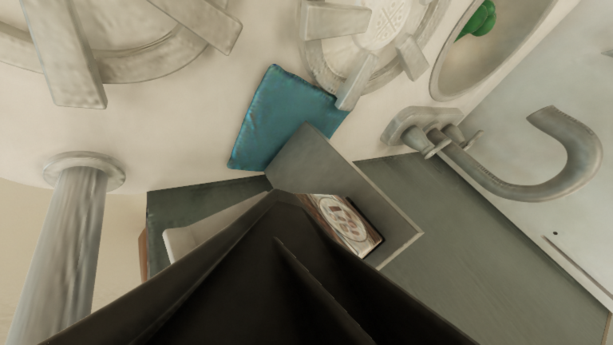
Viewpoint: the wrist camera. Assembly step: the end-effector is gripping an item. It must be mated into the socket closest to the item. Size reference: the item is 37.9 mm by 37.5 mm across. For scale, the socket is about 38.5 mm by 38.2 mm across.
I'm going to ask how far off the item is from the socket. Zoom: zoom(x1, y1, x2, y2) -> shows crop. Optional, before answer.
zoom(260, 180, 400, 320)
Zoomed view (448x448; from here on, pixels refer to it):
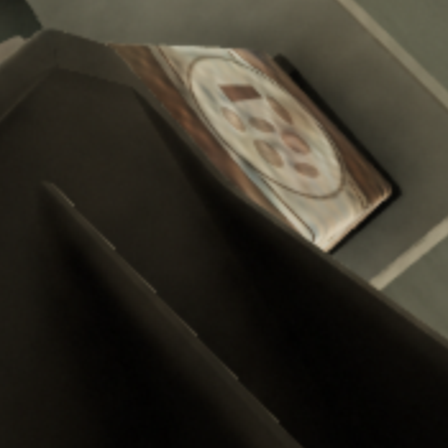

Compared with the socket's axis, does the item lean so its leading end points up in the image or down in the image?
up

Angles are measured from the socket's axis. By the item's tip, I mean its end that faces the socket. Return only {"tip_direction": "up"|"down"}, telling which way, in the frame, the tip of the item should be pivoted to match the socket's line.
{"tip_direction": "down"}

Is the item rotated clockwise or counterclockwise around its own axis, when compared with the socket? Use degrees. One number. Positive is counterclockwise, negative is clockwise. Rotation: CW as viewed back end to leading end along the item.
+0.8

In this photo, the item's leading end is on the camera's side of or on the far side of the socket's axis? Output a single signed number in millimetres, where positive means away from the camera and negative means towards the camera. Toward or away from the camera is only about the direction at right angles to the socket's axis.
0

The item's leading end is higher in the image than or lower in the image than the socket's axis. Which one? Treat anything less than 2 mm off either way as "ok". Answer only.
ok

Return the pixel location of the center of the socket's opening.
(274, 175)

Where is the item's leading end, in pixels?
(261, 175)

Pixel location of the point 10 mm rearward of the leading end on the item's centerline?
(240, 182)

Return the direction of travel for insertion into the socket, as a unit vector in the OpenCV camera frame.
[0.58, 0.23, 0.78]

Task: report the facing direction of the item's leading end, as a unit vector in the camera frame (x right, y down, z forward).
[0.56, 0.11, 0.82]

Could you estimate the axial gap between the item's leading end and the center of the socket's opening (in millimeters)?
7 mm

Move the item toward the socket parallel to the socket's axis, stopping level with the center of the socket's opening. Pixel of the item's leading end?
(275, 174)

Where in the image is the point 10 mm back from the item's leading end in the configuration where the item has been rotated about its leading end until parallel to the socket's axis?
(239, 175)
